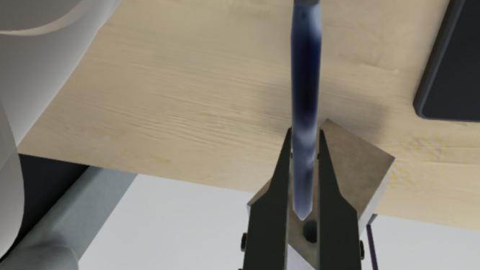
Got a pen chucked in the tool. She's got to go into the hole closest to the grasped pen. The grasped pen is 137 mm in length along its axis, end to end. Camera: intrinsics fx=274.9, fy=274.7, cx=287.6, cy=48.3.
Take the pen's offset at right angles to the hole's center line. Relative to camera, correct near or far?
Near
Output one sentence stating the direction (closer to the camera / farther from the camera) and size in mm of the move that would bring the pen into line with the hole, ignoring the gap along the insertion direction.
Move it 1.8 mm closer to the camera.
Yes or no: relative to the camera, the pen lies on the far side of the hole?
Yes
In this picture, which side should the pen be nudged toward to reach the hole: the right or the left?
It should be nudged toward the right.
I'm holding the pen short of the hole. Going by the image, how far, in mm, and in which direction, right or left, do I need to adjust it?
6.8 mm, right
